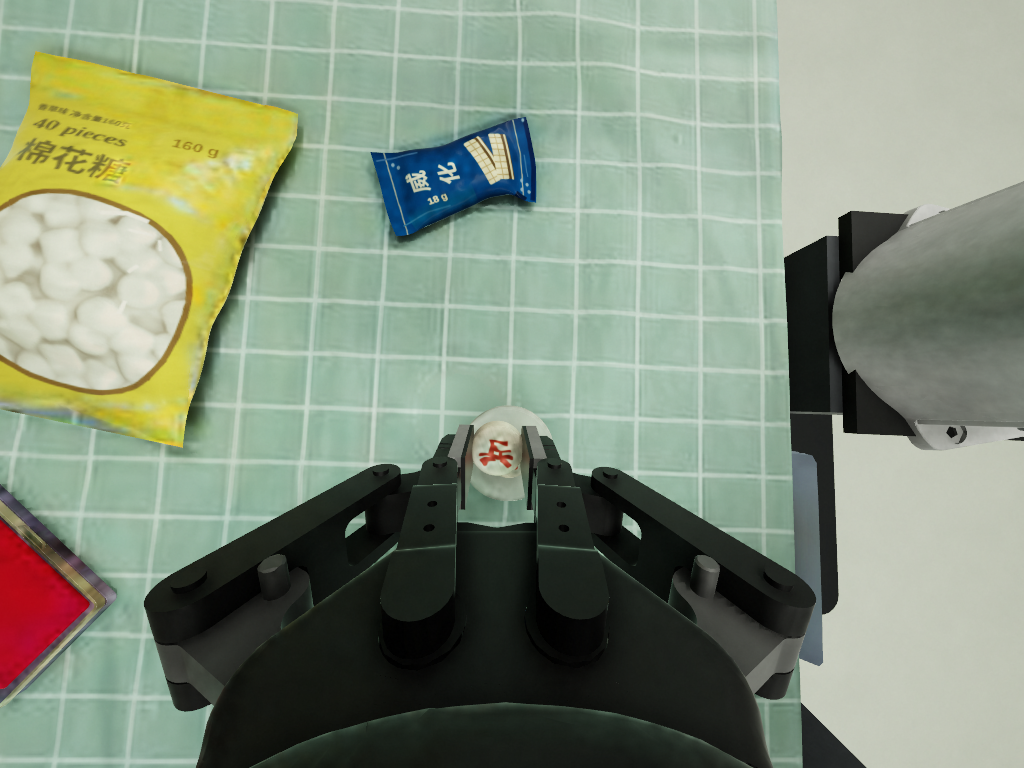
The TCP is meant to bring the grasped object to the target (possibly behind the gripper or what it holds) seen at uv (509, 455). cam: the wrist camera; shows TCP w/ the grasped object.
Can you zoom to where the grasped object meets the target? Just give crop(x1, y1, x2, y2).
crop(410, 360, 550, 500)
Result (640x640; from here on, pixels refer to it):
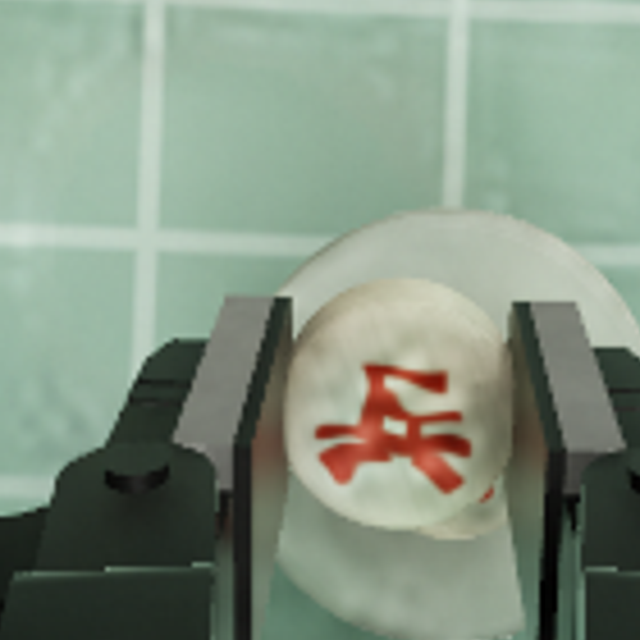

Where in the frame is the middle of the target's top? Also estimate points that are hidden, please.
(454, 436)

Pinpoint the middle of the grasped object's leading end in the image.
(399, 383)

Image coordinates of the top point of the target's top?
(454, 332)

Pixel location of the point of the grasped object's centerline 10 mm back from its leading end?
(398, 421)

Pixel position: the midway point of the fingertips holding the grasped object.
(399, 409)

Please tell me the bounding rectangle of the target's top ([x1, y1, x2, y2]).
[351, 333, 555, 539]

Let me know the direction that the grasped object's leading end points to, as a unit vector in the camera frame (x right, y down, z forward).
[-0.04, -0.20, 0.98]

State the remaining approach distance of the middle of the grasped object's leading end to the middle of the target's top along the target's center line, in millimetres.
Unclear from nearly end-on: roughly 9 to 28 mm. A side view would settle it.

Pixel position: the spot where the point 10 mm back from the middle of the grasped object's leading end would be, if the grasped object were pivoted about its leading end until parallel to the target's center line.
(398, 395)

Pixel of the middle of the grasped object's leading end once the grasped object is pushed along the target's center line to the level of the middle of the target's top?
(400, 365)

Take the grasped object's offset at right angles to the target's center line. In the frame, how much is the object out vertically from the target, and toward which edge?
8.5 mm, toward the top edge

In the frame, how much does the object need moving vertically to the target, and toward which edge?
8.5 mm, toward the bottom edge

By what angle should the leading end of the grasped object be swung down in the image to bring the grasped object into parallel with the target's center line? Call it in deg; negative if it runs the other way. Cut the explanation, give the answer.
15.5

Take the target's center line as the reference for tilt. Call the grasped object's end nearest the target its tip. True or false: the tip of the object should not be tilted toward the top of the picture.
True

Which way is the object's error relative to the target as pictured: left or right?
Left

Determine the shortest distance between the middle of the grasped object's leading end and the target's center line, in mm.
10.7 mm
